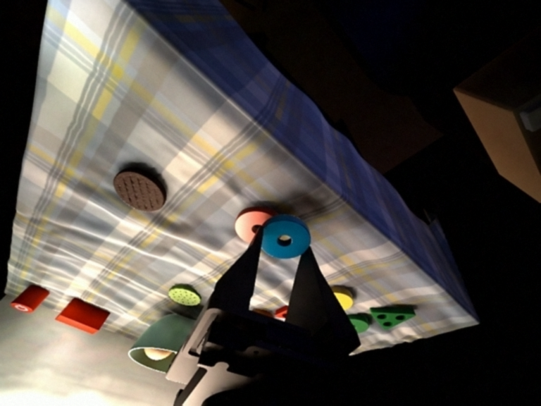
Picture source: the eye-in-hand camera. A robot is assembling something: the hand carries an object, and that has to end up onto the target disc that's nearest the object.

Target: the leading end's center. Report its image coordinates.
(284, 234)
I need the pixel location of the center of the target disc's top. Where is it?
(258, 229)
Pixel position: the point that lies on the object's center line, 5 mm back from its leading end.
(284, 238)
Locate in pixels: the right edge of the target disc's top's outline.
(282, 233)
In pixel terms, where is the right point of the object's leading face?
(309, 237)
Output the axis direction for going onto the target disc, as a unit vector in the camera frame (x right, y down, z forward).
[0.10, -0.61, 0.78]
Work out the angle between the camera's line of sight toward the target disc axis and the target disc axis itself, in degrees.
45.8 degrees
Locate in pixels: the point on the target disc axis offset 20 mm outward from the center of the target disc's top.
(255, 246)
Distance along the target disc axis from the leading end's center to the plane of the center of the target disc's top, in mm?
6 mm
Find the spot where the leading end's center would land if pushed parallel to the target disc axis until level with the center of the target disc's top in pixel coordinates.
(284, 229)
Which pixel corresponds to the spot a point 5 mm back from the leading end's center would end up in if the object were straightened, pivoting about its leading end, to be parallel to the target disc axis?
(284, 238)
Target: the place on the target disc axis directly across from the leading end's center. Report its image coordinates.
(257, 234)
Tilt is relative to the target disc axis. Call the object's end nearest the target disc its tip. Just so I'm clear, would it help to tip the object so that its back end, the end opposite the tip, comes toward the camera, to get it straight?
No
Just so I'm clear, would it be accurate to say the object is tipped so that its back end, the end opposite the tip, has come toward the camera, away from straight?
Yes
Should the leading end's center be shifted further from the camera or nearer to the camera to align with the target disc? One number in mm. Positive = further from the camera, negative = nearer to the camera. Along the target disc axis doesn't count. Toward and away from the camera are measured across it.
+5
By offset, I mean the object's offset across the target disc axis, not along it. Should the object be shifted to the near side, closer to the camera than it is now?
No
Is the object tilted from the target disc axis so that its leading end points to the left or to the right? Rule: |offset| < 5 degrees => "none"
none
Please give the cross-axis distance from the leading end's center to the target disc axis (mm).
24 mm
